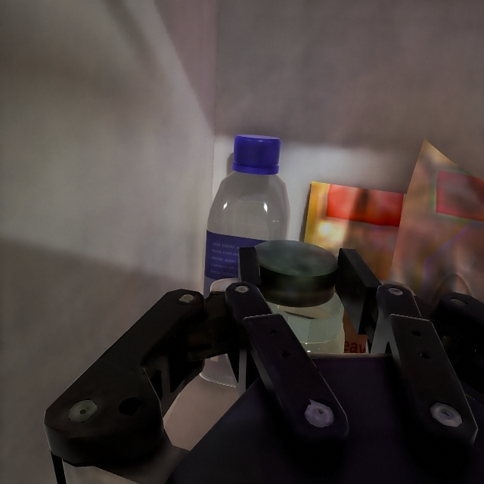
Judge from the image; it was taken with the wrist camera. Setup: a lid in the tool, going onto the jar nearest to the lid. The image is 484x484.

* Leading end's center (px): (289, 284)
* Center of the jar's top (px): (305, 299)
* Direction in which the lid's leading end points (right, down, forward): [-0.08, 0.94, 0.34]
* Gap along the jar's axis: 6.1 mm
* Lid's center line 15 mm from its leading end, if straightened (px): (293, 257)
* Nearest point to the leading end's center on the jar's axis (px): (306, 288)
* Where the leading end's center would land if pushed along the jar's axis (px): (288, 295)
